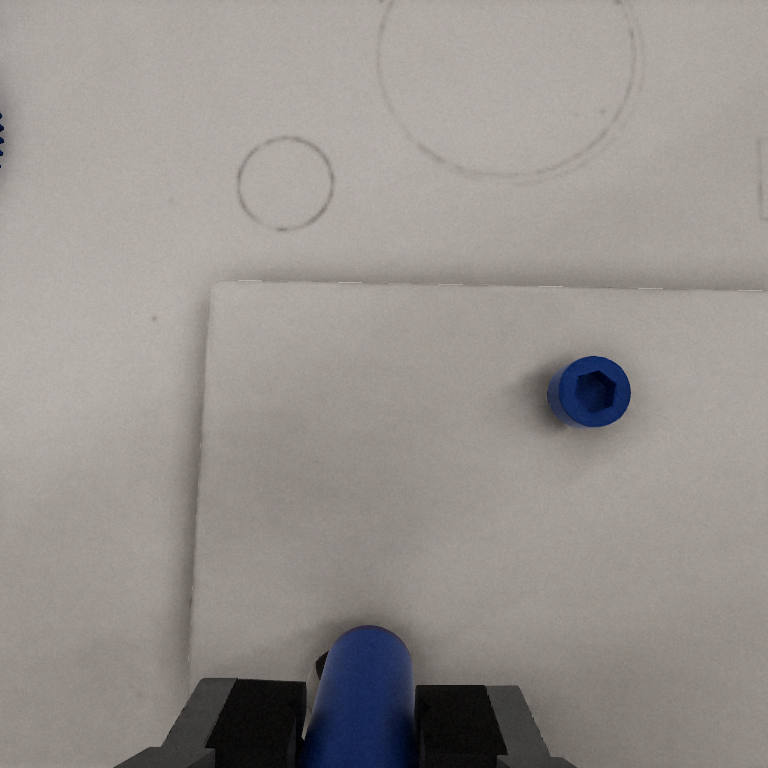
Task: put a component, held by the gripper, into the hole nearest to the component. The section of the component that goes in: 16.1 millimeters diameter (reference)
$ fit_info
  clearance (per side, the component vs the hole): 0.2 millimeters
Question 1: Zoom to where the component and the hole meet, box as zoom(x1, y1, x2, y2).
zoom(220, 428, 560, 768)
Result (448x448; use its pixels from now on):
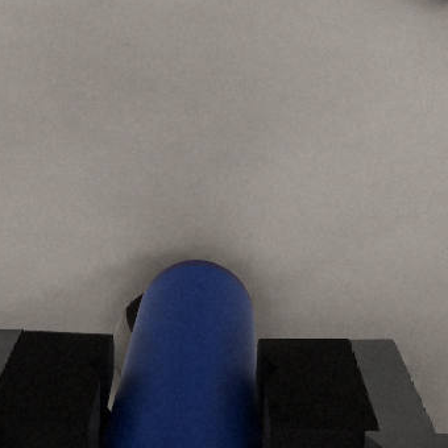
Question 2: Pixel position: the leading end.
(196, 316)
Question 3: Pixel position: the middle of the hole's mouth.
(169, 346)
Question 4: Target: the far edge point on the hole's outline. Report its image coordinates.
(159, 405)
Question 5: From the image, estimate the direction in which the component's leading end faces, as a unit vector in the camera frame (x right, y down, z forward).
[0.02, 0.03, 1.00]
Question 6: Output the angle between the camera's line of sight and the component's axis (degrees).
25.3
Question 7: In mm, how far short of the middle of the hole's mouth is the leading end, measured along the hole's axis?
8.0 mm
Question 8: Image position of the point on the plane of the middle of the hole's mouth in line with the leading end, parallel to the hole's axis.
(199, 295)
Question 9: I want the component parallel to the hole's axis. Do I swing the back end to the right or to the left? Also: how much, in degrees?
0.7 deg left
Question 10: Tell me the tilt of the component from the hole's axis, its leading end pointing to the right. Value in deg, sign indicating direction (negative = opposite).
-0.7
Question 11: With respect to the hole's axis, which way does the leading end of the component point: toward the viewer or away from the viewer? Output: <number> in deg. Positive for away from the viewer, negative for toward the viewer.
-3.6
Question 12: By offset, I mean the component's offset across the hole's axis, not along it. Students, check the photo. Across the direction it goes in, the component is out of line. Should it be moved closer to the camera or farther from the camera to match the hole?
Farther
